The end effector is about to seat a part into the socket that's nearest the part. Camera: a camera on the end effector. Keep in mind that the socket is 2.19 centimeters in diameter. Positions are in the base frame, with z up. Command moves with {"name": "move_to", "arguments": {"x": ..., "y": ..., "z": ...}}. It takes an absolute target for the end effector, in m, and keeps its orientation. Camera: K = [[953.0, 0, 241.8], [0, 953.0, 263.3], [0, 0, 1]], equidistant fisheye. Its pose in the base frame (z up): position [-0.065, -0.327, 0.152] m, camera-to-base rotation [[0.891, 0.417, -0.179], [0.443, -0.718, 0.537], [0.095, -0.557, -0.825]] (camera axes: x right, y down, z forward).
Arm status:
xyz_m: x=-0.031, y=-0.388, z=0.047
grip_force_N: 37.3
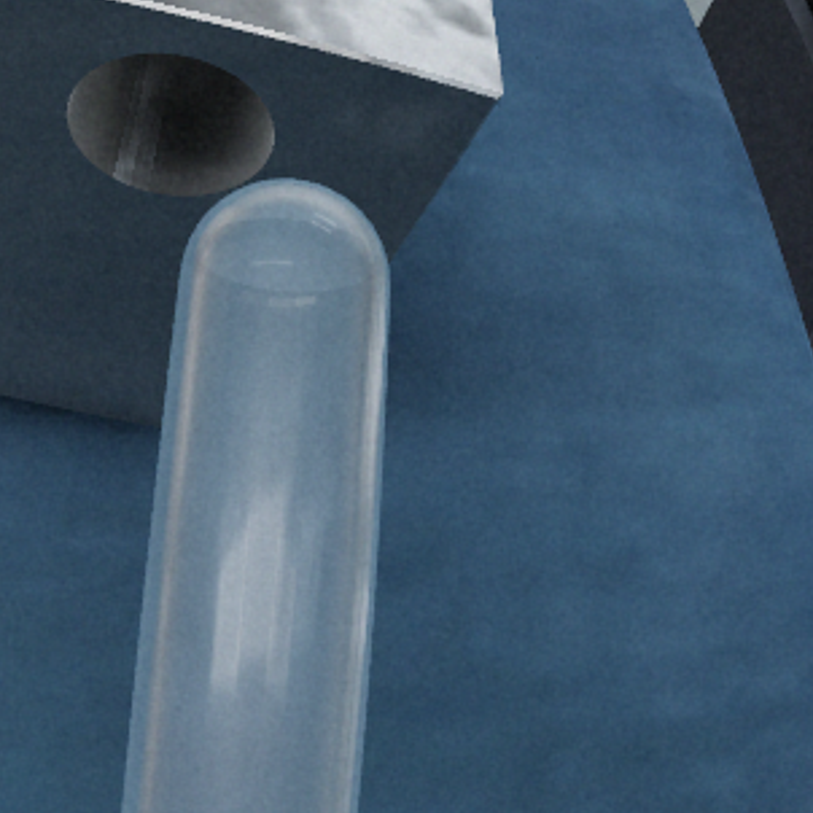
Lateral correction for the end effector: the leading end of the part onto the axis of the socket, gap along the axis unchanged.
{"name": "move_to", "arguments": {"x": -0.044, "y": -0.393, "z": 0.050}}

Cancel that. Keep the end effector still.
{"name": "move_to", "arguments": {"x": -0.031, "y": -0.388, "z": 0.047}}
